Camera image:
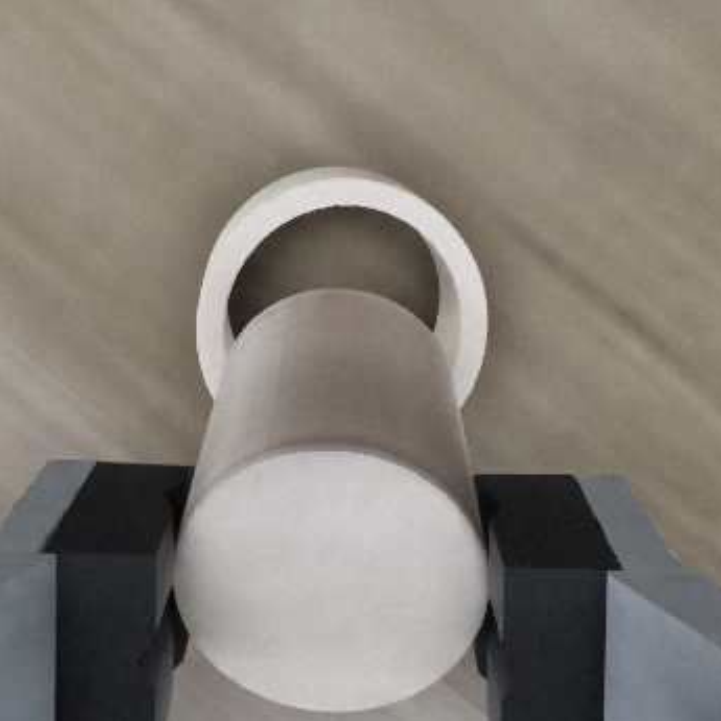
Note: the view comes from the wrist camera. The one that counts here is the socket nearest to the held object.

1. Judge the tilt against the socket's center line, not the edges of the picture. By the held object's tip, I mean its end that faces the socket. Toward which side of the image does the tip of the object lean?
Right

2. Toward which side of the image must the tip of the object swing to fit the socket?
Left

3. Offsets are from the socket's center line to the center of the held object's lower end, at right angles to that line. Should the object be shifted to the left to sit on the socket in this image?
No

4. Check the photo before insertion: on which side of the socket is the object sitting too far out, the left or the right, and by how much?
The left, 3.3 mm

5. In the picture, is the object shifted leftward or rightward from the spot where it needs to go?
It's shifted leftward.

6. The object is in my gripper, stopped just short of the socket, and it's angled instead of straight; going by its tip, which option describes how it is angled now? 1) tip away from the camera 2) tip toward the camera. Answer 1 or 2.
2

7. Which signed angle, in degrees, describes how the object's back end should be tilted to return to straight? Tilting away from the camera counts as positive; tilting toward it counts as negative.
-11°

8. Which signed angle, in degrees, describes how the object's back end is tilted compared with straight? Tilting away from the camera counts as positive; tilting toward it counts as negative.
+11°

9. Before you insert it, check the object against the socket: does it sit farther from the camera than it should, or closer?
Farther

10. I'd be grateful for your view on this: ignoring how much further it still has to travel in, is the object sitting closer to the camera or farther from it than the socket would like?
farther

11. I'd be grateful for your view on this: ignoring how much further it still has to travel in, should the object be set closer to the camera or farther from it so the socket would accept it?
closer
